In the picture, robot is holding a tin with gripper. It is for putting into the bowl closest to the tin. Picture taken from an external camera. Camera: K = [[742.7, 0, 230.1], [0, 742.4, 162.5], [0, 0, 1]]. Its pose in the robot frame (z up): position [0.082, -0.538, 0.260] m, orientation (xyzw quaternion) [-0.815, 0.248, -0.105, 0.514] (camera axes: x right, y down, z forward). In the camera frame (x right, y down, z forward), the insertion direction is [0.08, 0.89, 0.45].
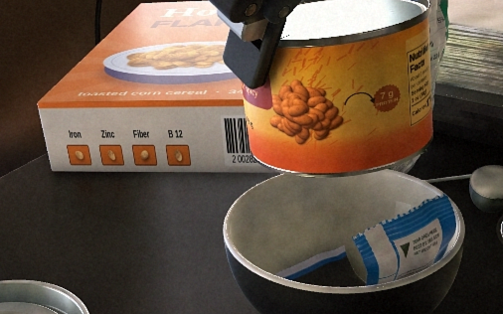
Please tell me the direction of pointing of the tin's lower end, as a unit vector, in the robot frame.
[0.02, -0.08, -1.00]
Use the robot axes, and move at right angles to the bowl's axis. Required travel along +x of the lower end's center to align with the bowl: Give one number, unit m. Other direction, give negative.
-0.0005
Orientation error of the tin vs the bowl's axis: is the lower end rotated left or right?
right
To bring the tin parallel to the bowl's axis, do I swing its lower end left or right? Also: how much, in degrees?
left, 4°
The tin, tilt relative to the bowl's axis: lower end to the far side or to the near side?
near side
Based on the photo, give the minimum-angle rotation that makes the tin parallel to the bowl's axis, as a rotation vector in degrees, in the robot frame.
[5, 1, 0]
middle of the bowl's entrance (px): (340, 218)
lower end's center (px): (339, 139)
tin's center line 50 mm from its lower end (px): (330, 33)
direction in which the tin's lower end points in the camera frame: [0.14, 0.91, 0.39]
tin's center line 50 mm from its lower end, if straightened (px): (337, 35)
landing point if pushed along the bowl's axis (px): (341, 217)
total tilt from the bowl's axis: 5°
